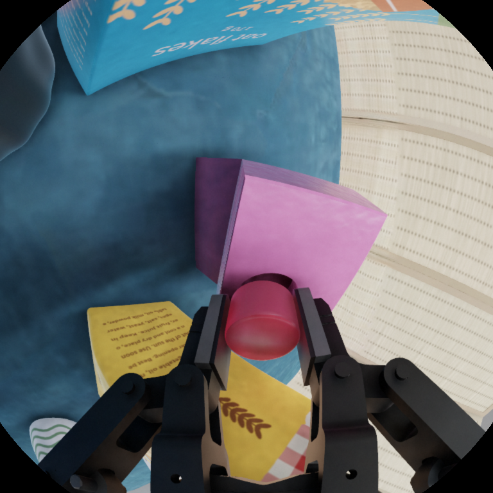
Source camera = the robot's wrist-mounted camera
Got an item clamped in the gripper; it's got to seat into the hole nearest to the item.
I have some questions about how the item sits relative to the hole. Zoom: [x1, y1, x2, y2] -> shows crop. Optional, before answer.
[200, 240, 330, 370]
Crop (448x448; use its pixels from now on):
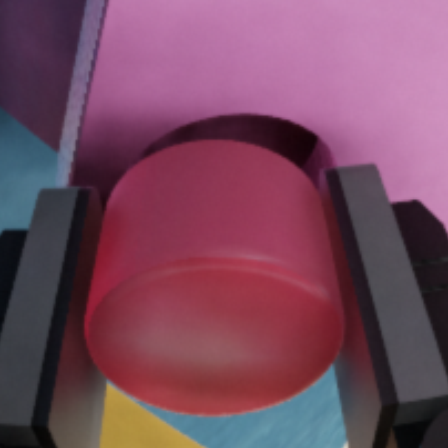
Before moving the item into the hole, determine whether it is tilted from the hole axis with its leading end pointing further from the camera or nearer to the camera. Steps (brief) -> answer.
If it were straight, the item would be seen about 50° from end-on
It's seen about 41° from end-on
Its tail end leans 50 - 41 = 9° nearer to the camera, so its leading end points further from the camera
Final answer: further
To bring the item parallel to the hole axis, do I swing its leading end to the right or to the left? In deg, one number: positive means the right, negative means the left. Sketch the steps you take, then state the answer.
Leading end at [214, 230]
20 mm back along its center line: [214, 345]
If it were straight, that would be at [230, 359]
The difference has a component of 13.8 px to the left
At about 8.84 px/mm, that's 13.8 / 8.84 = 1.6 mm
Its tail end leans asin(1.6 / 20) = 5° that way, so its leading end points to the right
Final answer: -5
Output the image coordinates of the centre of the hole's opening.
[230, 198]
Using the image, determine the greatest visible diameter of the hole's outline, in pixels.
223 px
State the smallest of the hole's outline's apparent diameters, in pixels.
150 px
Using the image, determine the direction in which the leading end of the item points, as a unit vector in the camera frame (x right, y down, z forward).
[0.06, -0.41, 0.91]
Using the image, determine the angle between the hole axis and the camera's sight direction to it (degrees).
48 degrees
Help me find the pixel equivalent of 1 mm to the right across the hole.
7.2
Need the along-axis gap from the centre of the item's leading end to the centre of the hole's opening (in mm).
5.5 mm
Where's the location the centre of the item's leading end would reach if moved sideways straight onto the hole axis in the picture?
[235, 228]
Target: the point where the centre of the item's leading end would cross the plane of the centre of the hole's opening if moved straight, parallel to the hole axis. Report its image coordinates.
[210, 200]
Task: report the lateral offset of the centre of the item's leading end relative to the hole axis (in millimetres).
2.9 mm
